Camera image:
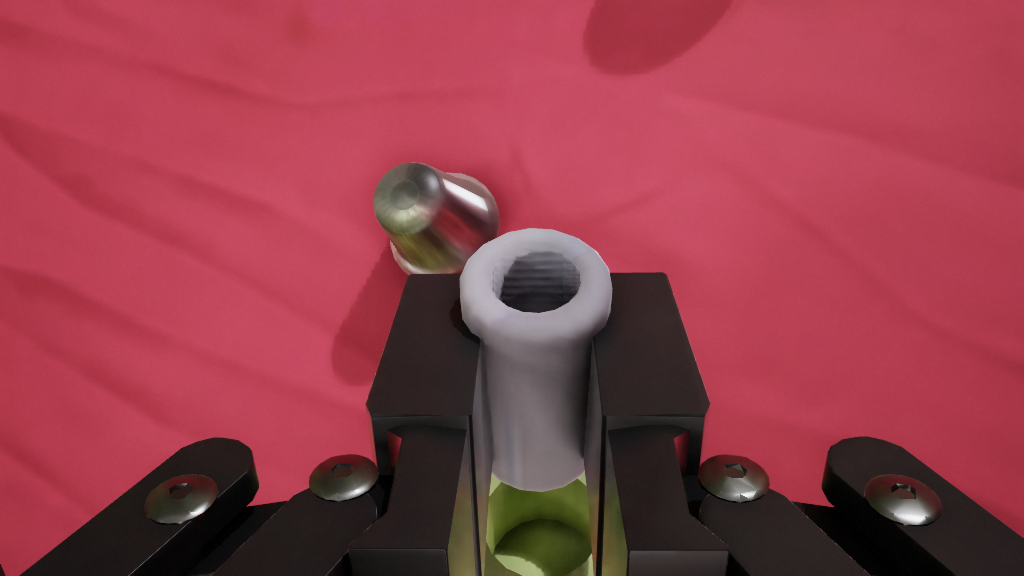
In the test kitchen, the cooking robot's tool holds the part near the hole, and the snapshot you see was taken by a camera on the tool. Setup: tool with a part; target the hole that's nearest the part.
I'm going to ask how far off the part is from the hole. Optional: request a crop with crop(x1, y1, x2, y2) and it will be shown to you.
crop(400, 136, 840, 576)
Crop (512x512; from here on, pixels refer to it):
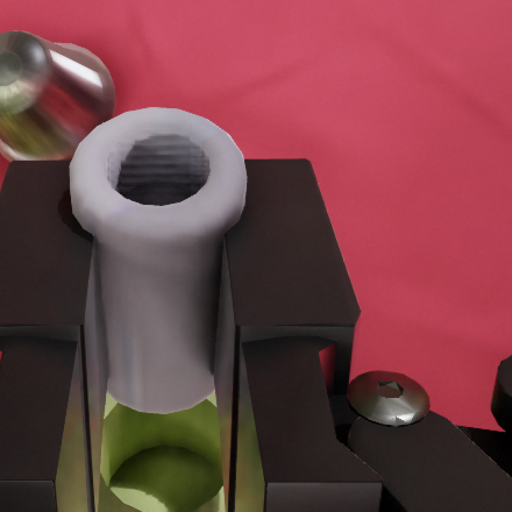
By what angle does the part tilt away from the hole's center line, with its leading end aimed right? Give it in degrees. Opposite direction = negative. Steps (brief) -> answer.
Leading end at [159, 354]
20 mm back along its center line: [158, 208]
If it were straight, that would be at [154, 211]
The difference has a component of 3.8 px right
At about 13.83 px/mm, that's 3.8 / 13.83 = 0.3 mm
Its rear end leans asin(0.3 / 20) = 1° that way, so its leading end points left
So: -1
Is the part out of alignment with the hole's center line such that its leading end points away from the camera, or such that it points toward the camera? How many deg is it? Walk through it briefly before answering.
If it were straight, the part would be seen about 31° from end-on
It's seen about 31° from end-on
Its rear end leans 31 - 31 = 0°
So: 0°
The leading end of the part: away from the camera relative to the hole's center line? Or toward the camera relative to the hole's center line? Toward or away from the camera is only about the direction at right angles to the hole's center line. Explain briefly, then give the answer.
Leading end at [159, 354], hole at [165, 447]
Gap along the axis ≈ 14.5 mm
Pushed straight in, it lands at [162, 430]
Its miss has a component of 17.1 px away from the camera
Scale that way ≈ 9.53 px/mm
Offset = 17.1 / 9.53 = 1.8 mm
So: Away
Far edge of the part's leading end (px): [157, 295]
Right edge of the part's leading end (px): [230, 352]
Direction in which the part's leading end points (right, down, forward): [0.03, 0.66, 0.75]
